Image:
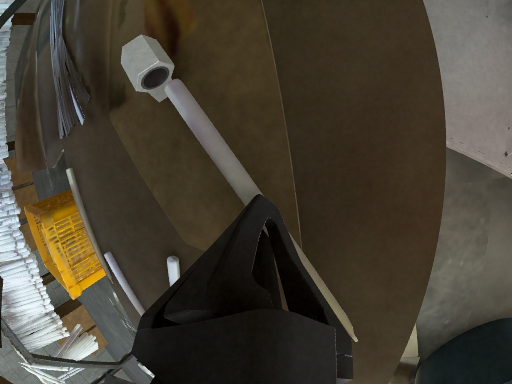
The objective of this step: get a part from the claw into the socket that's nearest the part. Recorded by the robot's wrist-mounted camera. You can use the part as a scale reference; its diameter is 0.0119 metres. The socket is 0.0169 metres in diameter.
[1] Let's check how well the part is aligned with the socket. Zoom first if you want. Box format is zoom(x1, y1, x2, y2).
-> zoom(110, 20, 230, 140)
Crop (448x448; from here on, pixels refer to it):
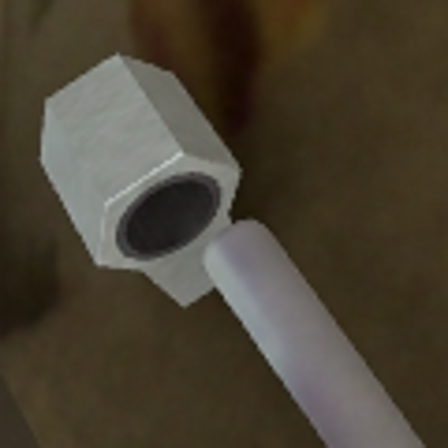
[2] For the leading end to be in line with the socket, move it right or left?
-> left
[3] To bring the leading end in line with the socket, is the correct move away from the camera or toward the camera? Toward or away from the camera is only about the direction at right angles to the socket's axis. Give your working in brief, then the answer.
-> Leading end at (231, 241), socket at (169, 217)
Gap along the axis ≈ 14.7 mm
Pushed straight in, it lands at (193, 184)
Its miss has a component of 14.4 px toward the camera
Scale that way ≈ 3.39 px/mm
Offset = 14.4 / 3.39 = 4.2 mm
Answer: away
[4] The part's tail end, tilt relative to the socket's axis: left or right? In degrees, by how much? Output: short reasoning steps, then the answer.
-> Leading end at (231, 241)
30 mm back along its center line: (326, 375)
If it were straight, that would be at (322, 377)
The difference has a component of 4.2 px right
At about 6.71 px/mm, that's 4.2 / 6.71 = 0.6 mm
Its tail end leans asin(0.6 / 30) = 1° that way, so its leading end points left
Answer: 1° right
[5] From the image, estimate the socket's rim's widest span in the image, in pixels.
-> 99
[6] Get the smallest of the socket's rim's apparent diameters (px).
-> 56
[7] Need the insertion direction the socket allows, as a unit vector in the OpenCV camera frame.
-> [-0.57, -0.82, 0.02]
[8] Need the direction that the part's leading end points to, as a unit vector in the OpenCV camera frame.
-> [-0.58, -0.81, 0.01]
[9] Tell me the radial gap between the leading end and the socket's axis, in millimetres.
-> 7.7
